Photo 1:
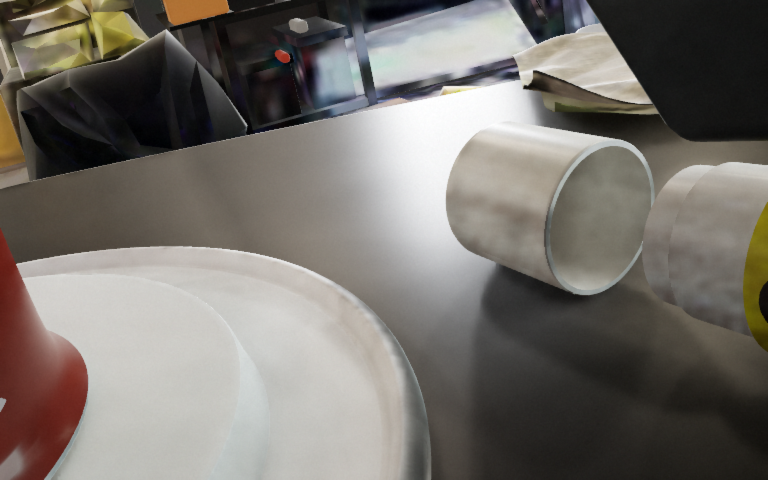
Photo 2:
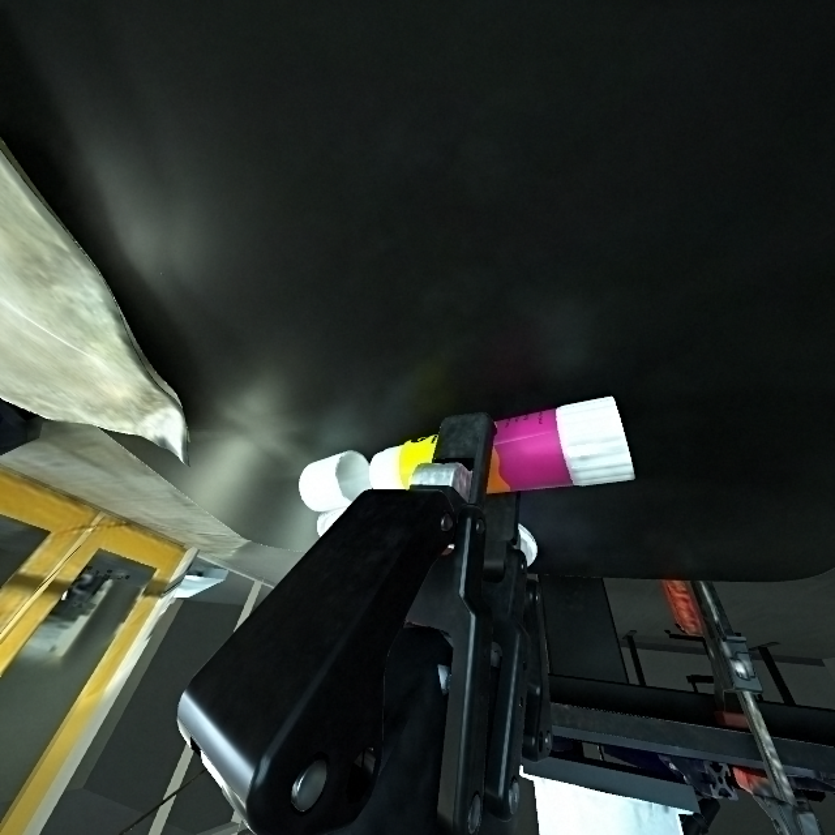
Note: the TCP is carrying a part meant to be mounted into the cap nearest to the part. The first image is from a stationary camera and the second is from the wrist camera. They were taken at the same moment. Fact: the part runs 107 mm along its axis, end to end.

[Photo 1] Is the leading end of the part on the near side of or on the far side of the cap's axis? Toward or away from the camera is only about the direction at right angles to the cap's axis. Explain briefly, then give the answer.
Photo 1: leading end at [688, 235], cap at [602, 219]
Photo 2: leading end at [383, 474], cap at [355, 476]
Let g be the gap along the axis, d the offset away from photo 1's camera, and s the offset downward in photo 1
s ≈ -1.4 mm
In photo 1 it looks 14.1 mm out along the axis: 0.78 g + 0.62 d = 14.1
In photo 2 it looks 2.6 mm across the axis (down is positive): -0.95 d - 0.33 s = 2.6
Solving: g = 19.9 mm, d = -2.3 mm
So: Near side
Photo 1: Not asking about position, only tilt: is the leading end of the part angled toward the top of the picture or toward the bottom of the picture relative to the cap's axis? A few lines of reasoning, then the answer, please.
Leading end at [688, 235]
10 mm back along its center line: [741, 246]
If it were straight, that would be at [742, 250]
The difference has a component of 3.1 px toward the top of the picture
At about 6.36 px/mm, that's 3.1 / 6.36 = 0.5 mm
Its back end leans asin(0.5 / 10) = 3° that way, so its leading end points toward the bottom of the picture
So: Down
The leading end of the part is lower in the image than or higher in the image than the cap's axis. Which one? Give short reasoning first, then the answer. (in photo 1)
Leading end at [688, 235], cap at [602, 219]
Gap along the axis ≈ 19.8 mm
Pushed straight in, it lands at [597, 210]
Its miss has a component of 7.3 px toward the top of the picture
Scale that way ≈ 5.34 px/mm
Offset = 7.3 / 5.34 = 1.4 mm
So: Higher
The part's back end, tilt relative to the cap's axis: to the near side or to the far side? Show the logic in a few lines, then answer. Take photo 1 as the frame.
If it were straight, the part would be seen about 57° from end-on
It's seen about 54° from end-on
Its back end leans 57 - 54 = 3° to the near side, so its leading end points to the far side
So: Near side
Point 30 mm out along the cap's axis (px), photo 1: [748, 260]
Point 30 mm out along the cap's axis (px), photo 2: [398, 465]
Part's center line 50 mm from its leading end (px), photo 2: [471, 460]
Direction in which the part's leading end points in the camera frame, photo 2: [-0.83, 0.22, 0.51]
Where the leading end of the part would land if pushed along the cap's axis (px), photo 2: [356, 481]
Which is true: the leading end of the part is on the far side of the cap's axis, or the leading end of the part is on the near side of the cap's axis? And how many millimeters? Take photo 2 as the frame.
Near side, 0.5 mm
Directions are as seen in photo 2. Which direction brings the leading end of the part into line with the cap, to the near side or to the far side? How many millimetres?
Far side, 0.5 mm
